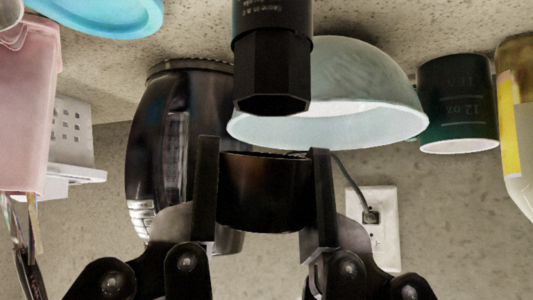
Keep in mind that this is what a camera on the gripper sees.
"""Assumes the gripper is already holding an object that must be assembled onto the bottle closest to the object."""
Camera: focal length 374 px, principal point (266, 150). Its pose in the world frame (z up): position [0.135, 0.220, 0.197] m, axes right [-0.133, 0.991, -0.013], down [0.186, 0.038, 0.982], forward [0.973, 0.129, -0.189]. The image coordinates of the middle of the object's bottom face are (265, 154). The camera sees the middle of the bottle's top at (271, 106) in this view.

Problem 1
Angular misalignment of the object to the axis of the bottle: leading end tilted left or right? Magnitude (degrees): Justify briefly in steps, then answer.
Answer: Leading end at (265, 154)
20 mm back along its center line: (259, 209)
If it were straight, that would be at (264, 210)
The difference has a component of 4.8 px left
At about 2.82 px/mm, that's 4.8 / 2.82 = 1.7 mm
Its rear end leans asin(1.7 / 20) = 5° that way, so its leading end points right
Final answer: 5° right

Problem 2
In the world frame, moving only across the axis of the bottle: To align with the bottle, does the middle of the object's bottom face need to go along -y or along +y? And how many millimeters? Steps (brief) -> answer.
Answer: Move right ≈ 2.1 mm, along [-0.14, 0.99, 0.00]
Move farther from the camera ≈ -5.7 mm, along [0.99, 0.14, 0.00]
y: 2.1 × 0.99 + -5.7 × 0.14 = 1.3 mm
Final answer: 1.3 mm +y

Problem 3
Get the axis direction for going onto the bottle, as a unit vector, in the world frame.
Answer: [0.00, 0.00, -1.00]

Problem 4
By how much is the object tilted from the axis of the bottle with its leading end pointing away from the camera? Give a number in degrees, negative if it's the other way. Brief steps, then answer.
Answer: If it were straight, the object would be seen about 80° from end-on
It's seen about 94° from end-on
Its rear end leans 94 - 80 = 14° farther from the camera, so its leading end points closer to the camera
Final answer: -14

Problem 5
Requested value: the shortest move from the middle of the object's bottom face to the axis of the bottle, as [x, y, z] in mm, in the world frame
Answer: [-5.9, 1.3, 0.0]

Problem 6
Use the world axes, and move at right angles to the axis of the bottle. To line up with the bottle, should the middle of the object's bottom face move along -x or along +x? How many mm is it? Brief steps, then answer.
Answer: Move right ≈ 2.1 mm, along [-0.14, 0.99, 0.00]
Move farther from the camera ≈ -5.7 mm, along [0.99, 0.14, 0.00]
x: 2.1 × -0.14 + -5.7 × 0.99 = -5.9 mm
Final answer: 5.9 mm -x

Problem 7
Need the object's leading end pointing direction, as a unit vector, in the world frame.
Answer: [-0.25, 0.05, -0.97]

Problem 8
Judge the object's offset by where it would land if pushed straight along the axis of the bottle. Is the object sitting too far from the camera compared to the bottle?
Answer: Yes

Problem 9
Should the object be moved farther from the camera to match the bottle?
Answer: No

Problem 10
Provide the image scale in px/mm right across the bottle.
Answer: 2.8

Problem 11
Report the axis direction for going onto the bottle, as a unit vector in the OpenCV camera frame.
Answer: [0.01, -0.98, 0.19]

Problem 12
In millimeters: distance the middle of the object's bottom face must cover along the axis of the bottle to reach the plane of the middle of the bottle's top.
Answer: 16.0 mm

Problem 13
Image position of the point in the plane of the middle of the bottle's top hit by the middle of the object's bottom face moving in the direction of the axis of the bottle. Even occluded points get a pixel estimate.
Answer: (265, 111)
